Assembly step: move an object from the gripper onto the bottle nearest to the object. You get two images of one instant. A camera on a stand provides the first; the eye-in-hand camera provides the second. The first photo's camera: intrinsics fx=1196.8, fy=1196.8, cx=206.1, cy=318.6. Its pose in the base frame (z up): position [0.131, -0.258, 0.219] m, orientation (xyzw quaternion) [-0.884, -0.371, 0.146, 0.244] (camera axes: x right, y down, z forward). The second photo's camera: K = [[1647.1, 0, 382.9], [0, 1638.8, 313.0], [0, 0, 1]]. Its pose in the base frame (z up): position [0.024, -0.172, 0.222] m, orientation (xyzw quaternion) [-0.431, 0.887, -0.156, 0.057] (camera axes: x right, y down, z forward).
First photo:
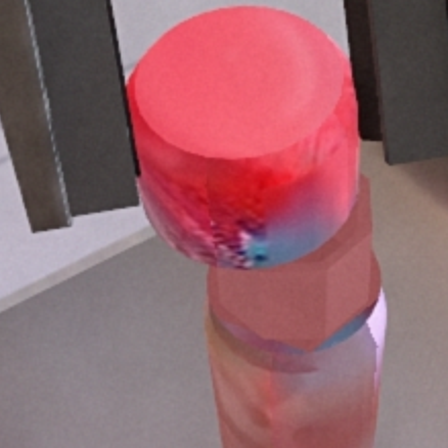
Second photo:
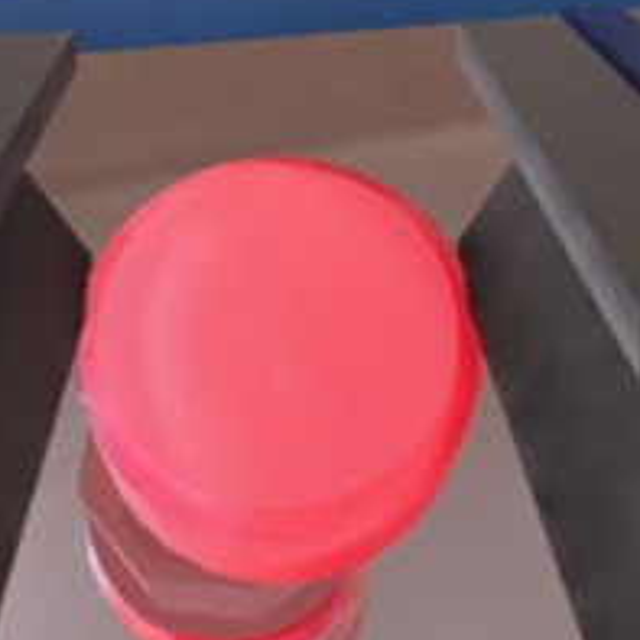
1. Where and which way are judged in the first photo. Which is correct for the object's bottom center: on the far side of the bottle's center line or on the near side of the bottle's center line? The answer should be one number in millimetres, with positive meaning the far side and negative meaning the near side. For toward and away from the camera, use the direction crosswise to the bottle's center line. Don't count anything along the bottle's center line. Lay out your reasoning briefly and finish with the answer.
The first photo: bottom at [249, 182], bottle at [291, 206]
The second photo: bottom at [281, 404], bottle at [215, 454]
Let g be the gap along the axis, d the offset away from the first photo's camera, and s the offset to the right in the first photo
s ≈ -5.6 mm
In the first photo it looks 3.4 mm out along the axis: 0.62 g + 0.79 d + 0.02 s = 3.4
In the second photo it looks 2.6 mm out along the axis: 0.25 g - 0.91 d + 0.33 s = 2.6
Solving: g = 8.8 mm, d = -2.5 mm
Answer: -2.5

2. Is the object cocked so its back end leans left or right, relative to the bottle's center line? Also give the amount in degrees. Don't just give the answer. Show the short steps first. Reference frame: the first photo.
Bottom at [249, 182]
20 mm back along its center line: [238, 75]
If it were straight, that would be at [241, 75]
The difference has a component of 3.0 px left
At about 8.42 px/mm, that's 3.0 / 8.42 = 0.4 mm
Its back end leans asin(0.4 / 20) = 1° that way, so its bottom points right
Answer: left, 1 deg
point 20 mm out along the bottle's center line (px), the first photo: [288, 108]
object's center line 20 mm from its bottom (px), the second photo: [278, 327]
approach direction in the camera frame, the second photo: [-0.03, 0.33, 0.94]
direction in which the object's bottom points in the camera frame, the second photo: [-0.05, 0.32, 0.95]
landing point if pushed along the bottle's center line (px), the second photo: [283, 432]
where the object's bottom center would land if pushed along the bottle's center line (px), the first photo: [251, 222]
